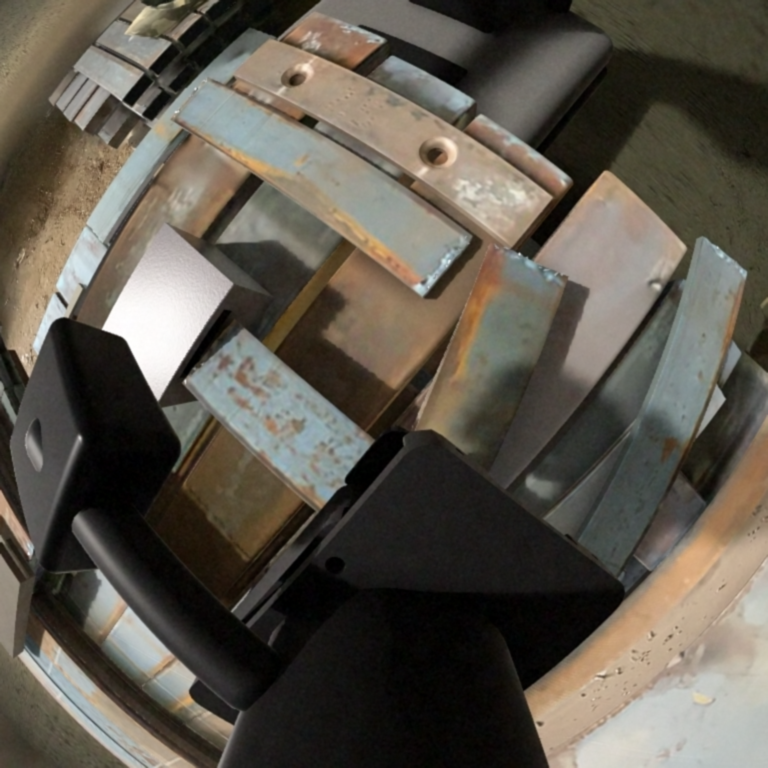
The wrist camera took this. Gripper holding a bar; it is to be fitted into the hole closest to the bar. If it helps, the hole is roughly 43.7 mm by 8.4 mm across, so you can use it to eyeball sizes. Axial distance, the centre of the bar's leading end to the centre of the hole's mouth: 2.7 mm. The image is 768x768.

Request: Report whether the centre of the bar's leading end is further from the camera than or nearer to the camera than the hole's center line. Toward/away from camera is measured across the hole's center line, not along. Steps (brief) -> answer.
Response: Leading end at (209, 351), hole at (204, 344)
Gap along the axis ≈ 2.7 mm
Pushed straight in, it lands at (205, 348)
Its miss has a component of 3.3 px further from the camera
Scale that way ≈ 0.85 px/mm
Offset = 3.3 / 0.85 = 3.9 mm
Answer: Further
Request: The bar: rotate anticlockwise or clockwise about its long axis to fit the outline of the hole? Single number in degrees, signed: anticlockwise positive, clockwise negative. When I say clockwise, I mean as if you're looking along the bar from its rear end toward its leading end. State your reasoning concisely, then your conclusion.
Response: Across its leading end, its midline runs from (184, 383) to (235, 319)
Matched to the hole, that would run from (189, 383) to (230, 317)
So it's rolled about 14° clockwise
Answer: 14
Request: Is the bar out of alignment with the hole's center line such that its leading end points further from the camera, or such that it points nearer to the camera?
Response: Further
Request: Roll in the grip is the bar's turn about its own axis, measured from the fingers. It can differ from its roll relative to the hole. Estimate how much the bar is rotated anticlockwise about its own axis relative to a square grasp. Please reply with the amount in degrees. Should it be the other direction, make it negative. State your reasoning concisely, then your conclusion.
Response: Across its leading end, its midline runs from (184, 383) to (235, 319)
Square in the fingers, that would run from (188, 383) to (231, 317)
So it's rolled about 11° clockwise
Answer: -11
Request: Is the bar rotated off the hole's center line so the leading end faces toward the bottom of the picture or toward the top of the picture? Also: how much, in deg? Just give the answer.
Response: 0°
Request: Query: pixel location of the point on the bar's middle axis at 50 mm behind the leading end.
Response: (276, 414)
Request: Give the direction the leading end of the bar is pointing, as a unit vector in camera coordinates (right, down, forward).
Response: [-0.77, -0.63, 0.12]
